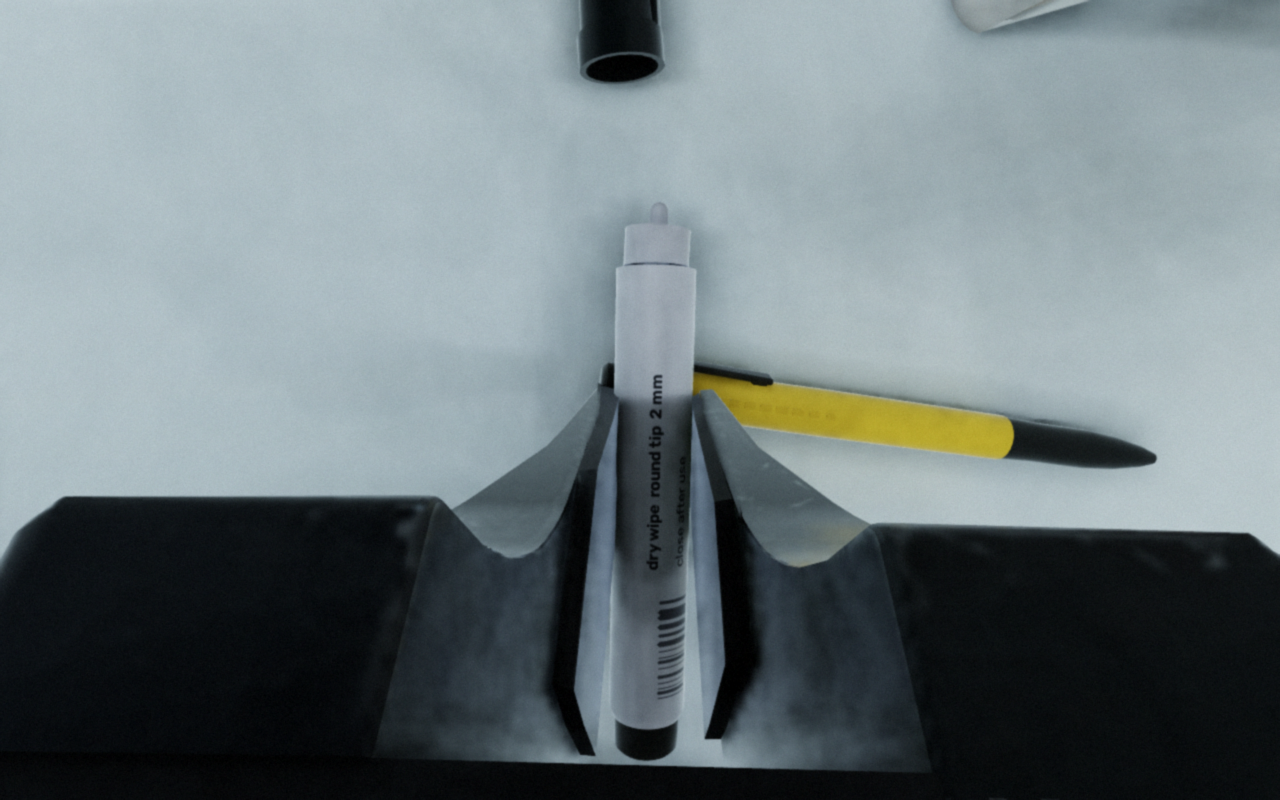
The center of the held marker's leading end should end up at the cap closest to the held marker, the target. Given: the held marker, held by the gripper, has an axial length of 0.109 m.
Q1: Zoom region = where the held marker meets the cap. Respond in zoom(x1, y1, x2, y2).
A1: zoom(410, 0, 900, 490)
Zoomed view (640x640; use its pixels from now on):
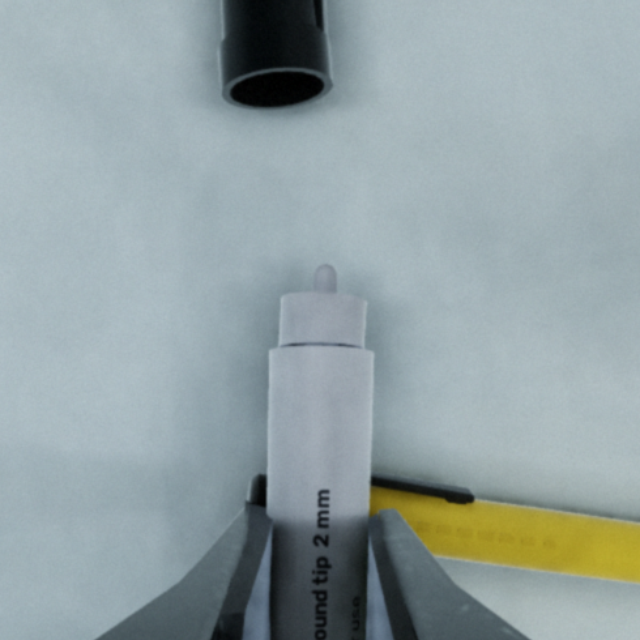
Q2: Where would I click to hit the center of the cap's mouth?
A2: (277, 90)
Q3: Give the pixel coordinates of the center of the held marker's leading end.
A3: (325, 263)
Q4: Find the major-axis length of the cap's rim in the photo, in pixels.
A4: 94 px
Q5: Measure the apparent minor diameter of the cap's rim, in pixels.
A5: 35 px
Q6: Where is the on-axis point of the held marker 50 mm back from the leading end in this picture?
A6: (318, 597)
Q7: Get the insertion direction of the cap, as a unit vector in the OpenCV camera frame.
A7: [-0.09, -0.99, -0.09]
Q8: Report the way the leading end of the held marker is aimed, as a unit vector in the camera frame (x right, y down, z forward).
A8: [0.02, -1.00, -0.06]
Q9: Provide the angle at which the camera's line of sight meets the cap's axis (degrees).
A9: 70 deg
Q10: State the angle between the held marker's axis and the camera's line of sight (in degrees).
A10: 78 deg
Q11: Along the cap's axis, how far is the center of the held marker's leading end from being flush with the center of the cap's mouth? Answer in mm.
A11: 26 mm
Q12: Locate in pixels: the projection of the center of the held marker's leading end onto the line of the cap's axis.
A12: (293, 268)
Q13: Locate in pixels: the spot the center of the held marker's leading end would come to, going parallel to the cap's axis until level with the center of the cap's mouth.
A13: (310, 82)
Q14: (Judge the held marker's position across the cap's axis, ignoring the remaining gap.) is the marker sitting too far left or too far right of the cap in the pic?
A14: too far right
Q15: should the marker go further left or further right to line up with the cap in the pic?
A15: further left
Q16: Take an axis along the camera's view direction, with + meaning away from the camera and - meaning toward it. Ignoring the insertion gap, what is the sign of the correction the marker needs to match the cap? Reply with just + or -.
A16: +
